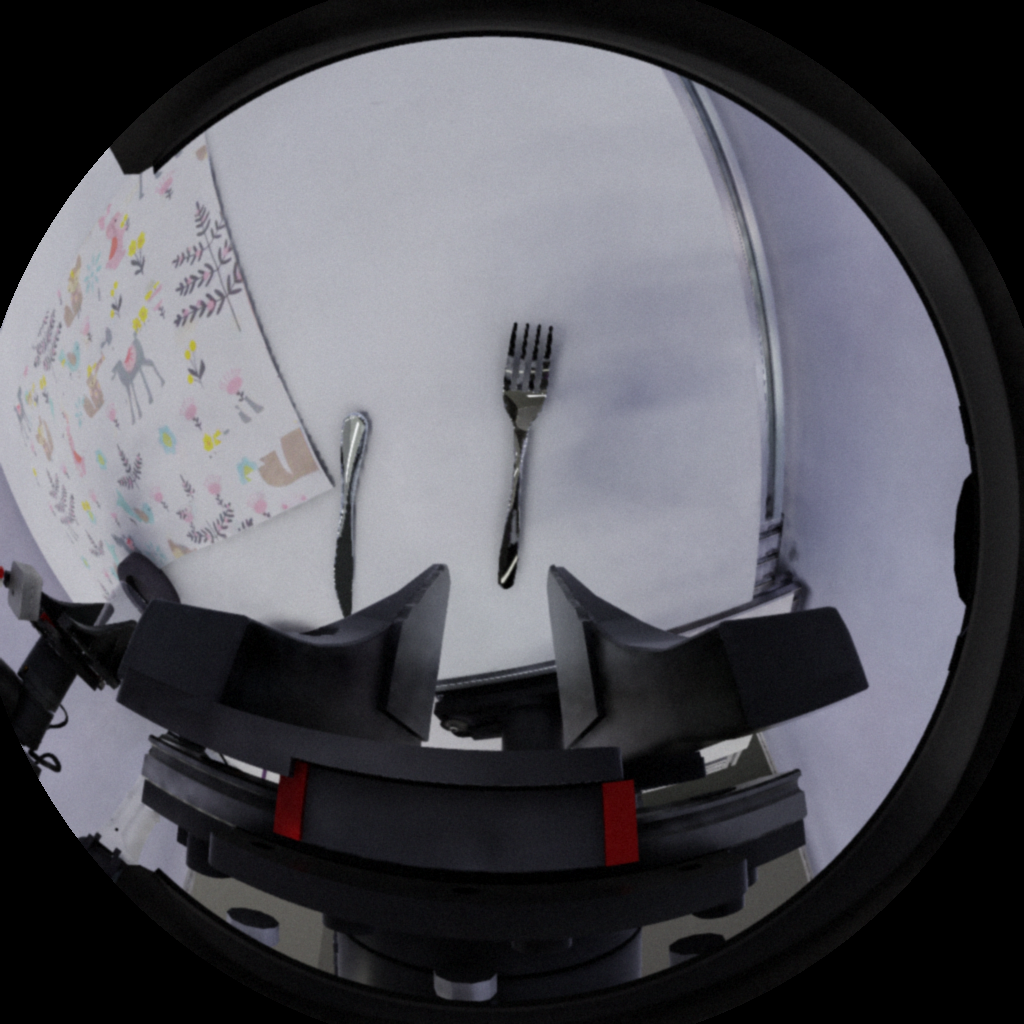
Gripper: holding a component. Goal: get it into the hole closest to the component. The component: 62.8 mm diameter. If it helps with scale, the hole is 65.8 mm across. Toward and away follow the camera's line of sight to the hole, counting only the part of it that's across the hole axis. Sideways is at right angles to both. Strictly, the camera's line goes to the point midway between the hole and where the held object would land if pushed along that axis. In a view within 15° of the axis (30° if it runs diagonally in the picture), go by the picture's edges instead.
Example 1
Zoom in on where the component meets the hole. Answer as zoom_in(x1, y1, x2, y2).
zoom_in(90, 530, 190, 630)
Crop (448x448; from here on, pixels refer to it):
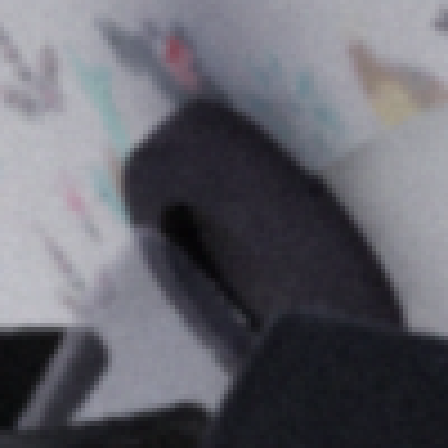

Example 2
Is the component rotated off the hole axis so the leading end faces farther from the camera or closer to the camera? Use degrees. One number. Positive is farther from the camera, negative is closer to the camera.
-7

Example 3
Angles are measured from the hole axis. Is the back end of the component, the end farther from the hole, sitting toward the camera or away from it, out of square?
Away from it

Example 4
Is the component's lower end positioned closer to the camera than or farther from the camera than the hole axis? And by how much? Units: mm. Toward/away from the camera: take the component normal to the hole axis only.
Can't tell exactly from this view: probably between 5 mm farther and 20 mm farther. A closer look or another angle would help.

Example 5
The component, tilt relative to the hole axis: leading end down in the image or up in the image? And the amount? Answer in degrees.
Up, 2 degrees

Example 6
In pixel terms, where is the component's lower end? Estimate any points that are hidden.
x=208, y=314

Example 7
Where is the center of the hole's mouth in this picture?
x=236, y=301

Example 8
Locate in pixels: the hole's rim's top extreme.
x=163, y=209

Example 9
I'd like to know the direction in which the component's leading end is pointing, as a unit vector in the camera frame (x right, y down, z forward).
[0.10, -0.56, 0.82]

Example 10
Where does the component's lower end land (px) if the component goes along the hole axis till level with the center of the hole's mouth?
x=222, y=298

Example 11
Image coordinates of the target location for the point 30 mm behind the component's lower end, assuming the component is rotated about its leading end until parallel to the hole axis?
x=147, y=385

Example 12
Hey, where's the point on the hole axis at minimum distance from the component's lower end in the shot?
x=222, y=318
